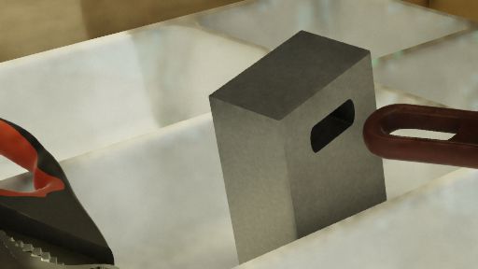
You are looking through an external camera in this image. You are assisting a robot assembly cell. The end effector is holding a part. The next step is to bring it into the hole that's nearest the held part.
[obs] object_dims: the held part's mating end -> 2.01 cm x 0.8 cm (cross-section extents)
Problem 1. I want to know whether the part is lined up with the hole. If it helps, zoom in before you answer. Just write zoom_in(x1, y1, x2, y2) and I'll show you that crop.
zoom_in(248, 10, 478, 240)
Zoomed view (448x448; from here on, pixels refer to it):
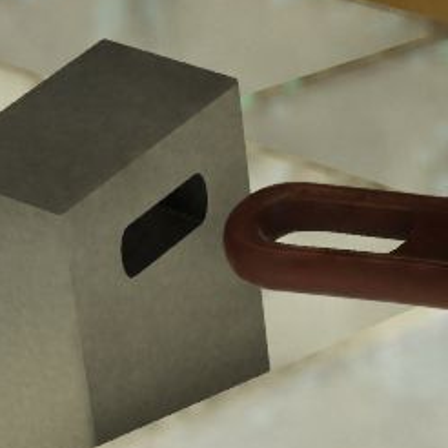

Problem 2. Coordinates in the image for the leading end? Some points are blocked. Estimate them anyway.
(229, 228)

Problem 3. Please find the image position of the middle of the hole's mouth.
(164, 225)

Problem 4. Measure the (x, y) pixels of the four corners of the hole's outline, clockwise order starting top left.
(117, 233), (204, 166), (210, 217), (125, 284)

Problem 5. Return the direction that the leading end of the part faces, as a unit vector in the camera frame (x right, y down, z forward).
[-0.85, -0.11, 0.51]

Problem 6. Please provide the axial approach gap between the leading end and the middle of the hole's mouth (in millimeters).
14.2 mm

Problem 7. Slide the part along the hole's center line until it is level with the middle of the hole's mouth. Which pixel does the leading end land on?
(156, 203)

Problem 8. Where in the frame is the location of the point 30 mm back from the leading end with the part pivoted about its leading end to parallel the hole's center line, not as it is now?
(391, 284)

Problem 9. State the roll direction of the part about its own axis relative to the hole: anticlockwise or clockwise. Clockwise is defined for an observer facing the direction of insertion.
Anticlockwise

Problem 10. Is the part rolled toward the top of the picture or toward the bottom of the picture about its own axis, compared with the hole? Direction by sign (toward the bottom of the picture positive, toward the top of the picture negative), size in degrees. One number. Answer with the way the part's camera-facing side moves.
5

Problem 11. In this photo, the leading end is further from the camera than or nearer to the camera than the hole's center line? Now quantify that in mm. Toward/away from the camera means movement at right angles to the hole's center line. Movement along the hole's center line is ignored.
Nearer, 4.0 mm

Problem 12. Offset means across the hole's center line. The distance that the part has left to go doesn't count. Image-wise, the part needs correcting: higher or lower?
Lower

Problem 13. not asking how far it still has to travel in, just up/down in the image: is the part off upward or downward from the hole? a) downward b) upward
b

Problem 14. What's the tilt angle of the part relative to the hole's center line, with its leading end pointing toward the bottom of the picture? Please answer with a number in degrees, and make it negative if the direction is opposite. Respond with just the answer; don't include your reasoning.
11

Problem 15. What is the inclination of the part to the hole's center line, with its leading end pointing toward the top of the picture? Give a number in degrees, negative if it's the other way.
-11

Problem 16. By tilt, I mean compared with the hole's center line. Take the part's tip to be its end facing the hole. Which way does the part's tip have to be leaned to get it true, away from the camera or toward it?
Away

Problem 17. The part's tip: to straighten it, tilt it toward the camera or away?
Away, by 7°.
